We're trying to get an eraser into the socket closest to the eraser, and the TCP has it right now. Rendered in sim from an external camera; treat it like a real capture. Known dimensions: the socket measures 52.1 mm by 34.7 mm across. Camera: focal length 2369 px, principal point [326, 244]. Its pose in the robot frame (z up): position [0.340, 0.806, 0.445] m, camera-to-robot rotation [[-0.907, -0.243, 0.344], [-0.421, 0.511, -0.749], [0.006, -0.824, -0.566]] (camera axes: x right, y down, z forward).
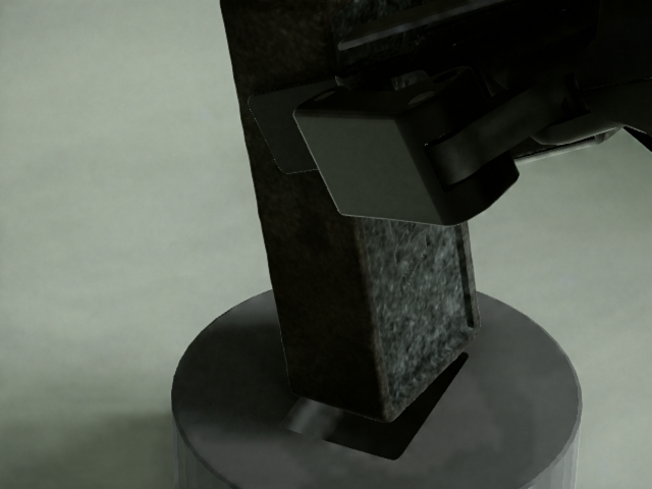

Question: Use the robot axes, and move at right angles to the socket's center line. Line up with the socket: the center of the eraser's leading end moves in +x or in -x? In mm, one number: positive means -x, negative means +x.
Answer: -1
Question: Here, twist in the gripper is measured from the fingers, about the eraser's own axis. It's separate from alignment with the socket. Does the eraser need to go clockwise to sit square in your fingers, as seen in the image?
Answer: Yes
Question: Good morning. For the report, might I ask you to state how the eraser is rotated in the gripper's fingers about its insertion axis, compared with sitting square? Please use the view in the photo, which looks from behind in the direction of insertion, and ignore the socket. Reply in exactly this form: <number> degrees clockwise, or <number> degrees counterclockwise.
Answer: 5 degrees counterclockwise
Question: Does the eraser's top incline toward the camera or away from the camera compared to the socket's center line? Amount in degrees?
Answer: away, 1°
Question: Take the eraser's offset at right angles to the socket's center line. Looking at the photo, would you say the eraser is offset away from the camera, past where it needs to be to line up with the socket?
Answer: Yes
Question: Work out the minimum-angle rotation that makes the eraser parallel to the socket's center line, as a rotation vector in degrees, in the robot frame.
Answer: [2, -8, 0]
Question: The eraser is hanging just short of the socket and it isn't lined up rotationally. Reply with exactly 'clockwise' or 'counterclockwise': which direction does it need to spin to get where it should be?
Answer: counterclockwise
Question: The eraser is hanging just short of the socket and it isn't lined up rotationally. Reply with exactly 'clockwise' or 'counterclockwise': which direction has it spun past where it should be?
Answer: clockwise
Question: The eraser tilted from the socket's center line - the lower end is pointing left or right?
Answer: right
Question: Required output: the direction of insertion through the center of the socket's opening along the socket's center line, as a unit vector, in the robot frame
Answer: [0.00, 0.00, -1.00]
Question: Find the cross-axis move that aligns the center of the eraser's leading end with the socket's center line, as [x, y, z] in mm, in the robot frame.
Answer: [0.8, 6.1, 0.0]
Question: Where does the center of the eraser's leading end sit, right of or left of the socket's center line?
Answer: right
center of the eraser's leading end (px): [388, 366]
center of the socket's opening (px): [376, 389]
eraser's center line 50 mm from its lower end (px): [364, 214]
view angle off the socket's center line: 52°
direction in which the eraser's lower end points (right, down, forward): [0.14, 0.83, 0.54]
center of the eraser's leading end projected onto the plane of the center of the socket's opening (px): [388, 377]
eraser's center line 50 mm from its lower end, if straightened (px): [392, 215]
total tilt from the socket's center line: 9°
